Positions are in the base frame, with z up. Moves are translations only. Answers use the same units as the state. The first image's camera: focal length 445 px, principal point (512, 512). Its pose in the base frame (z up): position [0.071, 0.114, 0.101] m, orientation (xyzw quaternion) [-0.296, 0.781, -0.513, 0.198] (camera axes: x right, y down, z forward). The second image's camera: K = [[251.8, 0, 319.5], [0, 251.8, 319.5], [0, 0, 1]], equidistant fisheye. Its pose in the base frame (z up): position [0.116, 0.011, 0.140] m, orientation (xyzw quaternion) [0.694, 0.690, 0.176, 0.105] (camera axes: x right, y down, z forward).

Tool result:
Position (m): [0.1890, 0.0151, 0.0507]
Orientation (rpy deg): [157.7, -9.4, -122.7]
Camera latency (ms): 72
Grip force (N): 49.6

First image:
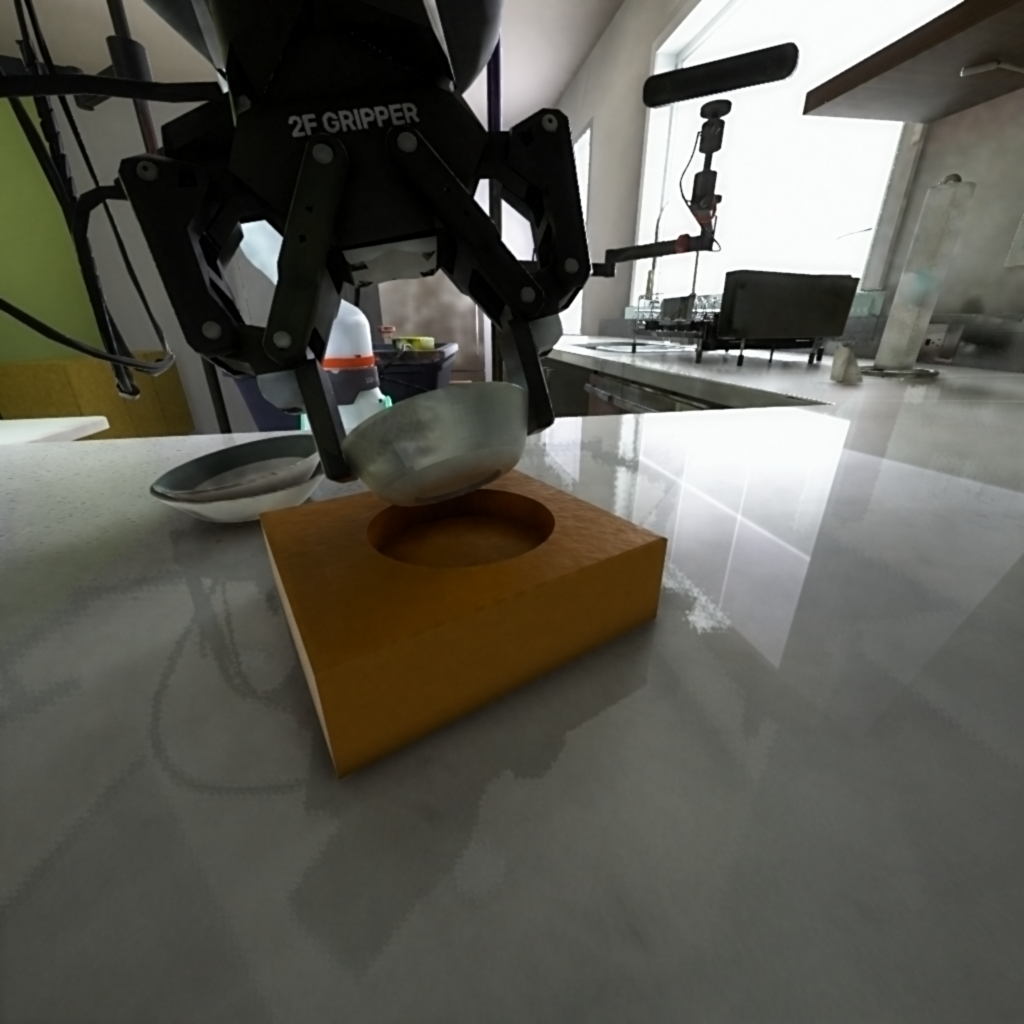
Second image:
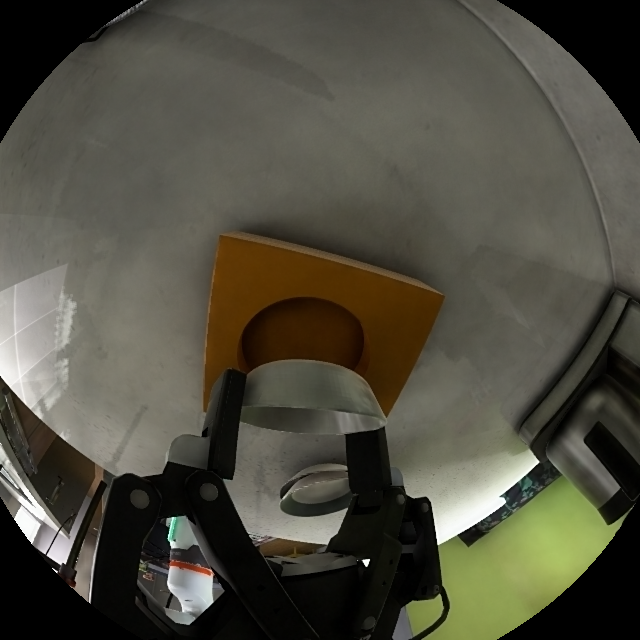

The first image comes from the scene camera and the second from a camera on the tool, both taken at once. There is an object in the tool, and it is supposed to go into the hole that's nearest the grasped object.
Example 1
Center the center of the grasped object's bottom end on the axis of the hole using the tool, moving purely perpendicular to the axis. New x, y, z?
[0.1887, 0.0141, 0.0507]
